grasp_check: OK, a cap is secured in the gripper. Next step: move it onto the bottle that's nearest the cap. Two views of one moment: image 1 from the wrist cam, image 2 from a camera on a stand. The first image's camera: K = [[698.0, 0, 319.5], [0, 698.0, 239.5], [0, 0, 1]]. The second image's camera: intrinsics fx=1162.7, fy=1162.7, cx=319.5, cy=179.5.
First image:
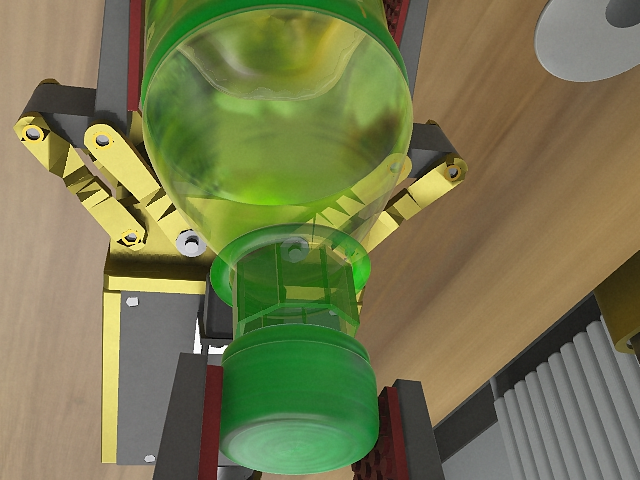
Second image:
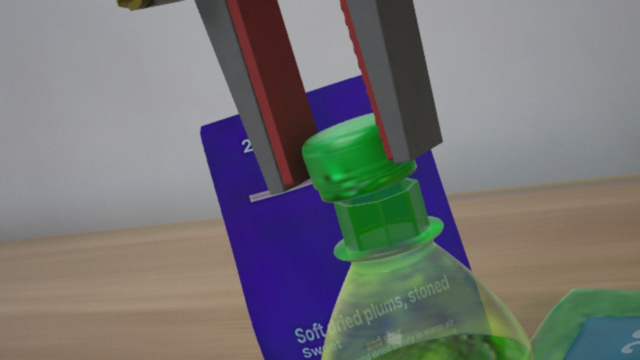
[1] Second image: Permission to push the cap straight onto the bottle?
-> No. Swing the cap's back end 4° right and 2° to the near side, pivoting on its leading end. Shift the cap 1.1 mm right and 3.4 mm to the far side. Then slide it straight on.
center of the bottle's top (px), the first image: (296, 336)
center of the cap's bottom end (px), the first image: (295, 361)
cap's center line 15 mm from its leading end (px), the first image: (295, 437)
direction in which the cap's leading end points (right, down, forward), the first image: [-0.01, -0.78, 0.63]
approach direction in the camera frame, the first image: [-0.09, -0.79, 0.61]
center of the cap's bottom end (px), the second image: (369, 183)
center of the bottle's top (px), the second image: (375, 191)
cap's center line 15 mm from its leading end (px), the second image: (351, 133)
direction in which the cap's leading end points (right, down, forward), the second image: [0.33, 0.92, 0.18]
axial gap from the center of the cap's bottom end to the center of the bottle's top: 3.5 mm
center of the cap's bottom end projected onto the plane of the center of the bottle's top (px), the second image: (372, 195)
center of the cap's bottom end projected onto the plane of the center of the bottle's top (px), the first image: (294, 345)

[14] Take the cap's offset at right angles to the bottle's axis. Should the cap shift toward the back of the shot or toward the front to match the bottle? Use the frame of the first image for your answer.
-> Toward the front

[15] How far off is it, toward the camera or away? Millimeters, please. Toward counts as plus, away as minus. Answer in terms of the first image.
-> -3.5 mm
